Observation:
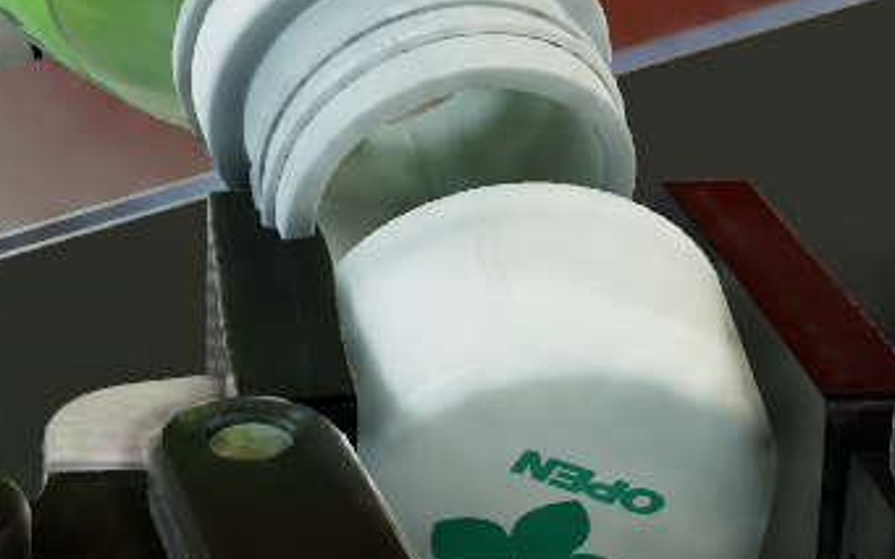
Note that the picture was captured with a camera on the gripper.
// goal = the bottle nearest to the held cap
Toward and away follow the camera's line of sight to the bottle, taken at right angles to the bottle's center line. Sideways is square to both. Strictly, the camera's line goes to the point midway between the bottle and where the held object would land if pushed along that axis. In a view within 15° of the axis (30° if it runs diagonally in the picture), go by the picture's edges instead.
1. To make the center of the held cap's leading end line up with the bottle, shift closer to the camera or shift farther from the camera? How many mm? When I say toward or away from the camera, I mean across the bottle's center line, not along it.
Closer, 8 mm
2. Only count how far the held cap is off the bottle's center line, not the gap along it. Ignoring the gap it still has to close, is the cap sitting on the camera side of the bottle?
No
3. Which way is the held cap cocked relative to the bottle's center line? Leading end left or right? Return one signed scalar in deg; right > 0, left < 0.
+7.2
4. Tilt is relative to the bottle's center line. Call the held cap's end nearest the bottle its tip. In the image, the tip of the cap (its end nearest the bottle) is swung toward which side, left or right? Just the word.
right
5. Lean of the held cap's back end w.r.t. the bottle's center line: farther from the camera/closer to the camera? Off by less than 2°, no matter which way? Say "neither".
Closer
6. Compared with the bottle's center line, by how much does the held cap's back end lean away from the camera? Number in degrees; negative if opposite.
-4.4
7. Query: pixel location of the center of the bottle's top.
[461, 209]
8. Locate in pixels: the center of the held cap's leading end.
[507, 337]
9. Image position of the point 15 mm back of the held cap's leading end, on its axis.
[547, 500]
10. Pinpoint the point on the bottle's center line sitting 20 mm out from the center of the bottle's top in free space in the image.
[556, 421]
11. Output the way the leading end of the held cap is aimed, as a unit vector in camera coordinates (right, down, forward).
[0.00, -0.58, 0.82]
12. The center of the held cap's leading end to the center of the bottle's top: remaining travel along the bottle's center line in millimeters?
5 mm
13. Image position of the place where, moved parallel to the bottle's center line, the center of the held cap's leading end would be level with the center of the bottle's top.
[485, 287]
